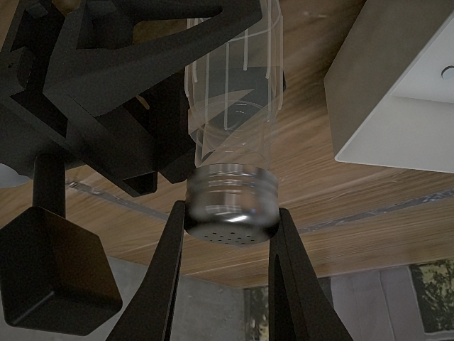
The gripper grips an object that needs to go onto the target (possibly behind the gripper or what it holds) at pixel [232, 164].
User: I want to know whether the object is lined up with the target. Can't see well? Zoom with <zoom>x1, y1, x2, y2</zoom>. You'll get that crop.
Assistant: <zoom>130, 80, 330, 280</zoom>
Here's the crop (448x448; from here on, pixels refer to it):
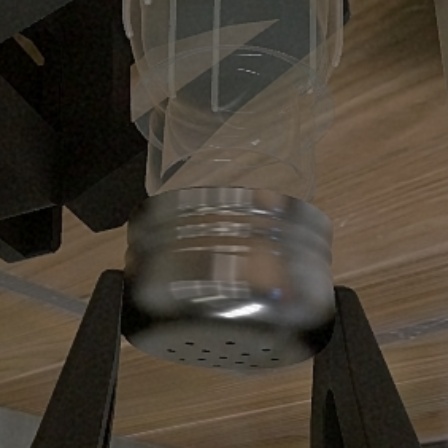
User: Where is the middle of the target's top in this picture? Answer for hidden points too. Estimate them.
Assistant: (230, 188)
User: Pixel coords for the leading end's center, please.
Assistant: (230, 227)
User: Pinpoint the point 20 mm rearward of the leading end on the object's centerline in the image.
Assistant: (223, 349)
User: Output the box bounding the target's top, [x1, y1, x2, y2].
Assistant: [146, 142, 316, 227]
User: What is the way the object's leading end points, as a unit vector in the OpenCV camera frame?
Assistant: [0.06, -0.92, 0.39]
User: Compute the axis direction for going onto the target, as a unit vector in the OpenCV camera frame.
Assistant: [0.03, -0.88, 0.48]
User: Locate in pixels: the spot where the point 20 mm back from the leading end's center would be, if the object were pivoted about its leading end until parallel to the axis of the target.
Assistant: (227, 345)
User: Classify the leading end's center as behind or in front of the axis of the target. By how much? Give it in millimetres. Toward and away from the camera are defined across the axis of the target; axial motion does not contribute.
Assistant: in front, 5.5 mm
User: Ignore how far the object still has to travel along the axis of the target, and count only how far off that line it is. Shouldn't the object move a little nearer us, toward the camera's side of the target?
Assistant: No
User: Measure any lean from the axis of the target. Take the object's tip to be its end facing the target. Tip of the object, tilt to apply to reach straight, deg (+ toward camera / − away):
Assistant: -6°
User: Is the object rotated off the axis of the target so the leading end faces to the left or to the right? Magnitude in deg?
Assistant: right, 1 deg
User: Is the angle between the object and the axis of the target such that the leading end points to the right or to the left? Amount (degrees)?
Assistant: right, 1 deg
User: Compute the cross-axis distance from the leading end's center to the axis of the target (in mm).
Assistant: 5.5 mm
